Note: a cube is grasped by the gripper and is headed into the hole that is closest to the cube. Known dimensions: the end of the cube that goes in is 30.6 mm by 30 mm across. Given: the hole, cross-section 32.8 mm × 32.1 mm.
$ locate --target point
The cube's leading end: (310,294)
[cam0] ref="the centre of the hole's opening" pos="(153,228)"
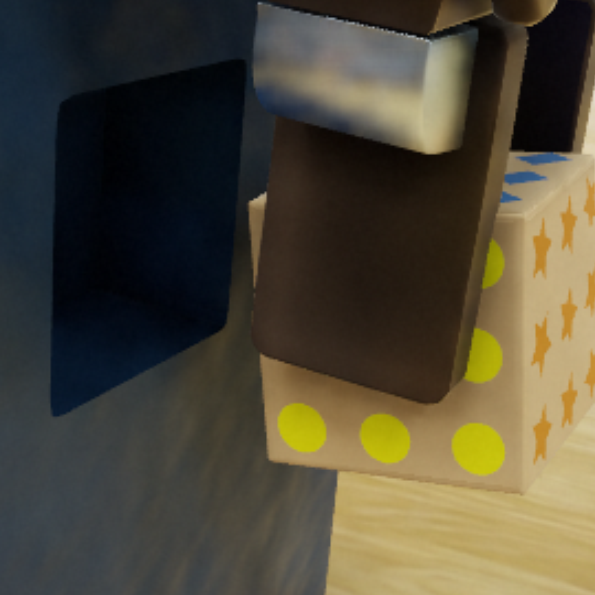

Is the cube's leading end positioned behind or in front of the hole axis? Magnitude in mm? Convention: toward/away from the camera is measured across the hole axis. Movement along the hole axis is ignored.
Behind, 21.9 mm

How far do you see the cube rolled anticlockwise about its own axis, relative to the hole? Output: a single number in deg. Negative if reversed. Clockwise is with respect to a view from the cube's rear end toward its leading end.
1

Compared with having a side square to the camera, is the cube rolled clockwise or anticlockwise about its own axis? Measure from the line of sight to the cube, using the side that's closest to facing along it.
Anticlockwise

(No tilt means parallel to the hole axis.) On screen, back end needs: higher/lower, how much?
Lower, 9°

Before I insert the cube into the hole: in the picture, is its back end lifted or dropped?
Lifted

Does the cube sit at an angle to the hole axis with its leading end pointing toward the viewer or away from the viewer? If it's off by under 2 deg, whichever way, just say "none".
none
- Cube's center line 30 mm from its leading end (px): (561,315)
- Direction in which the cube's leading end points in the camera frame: [-0.93, -0.07, 0.37]
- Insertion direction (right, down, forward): [-0.91, -0.24, 0.35]
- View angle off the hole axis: 58 deg
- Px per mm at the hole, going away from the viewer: 5.2
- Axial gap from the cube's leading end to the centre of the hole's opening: 8.9 mm
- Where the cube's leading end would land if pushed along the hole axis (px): (244,276)
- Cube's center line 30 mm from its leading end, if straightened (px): (554,360)
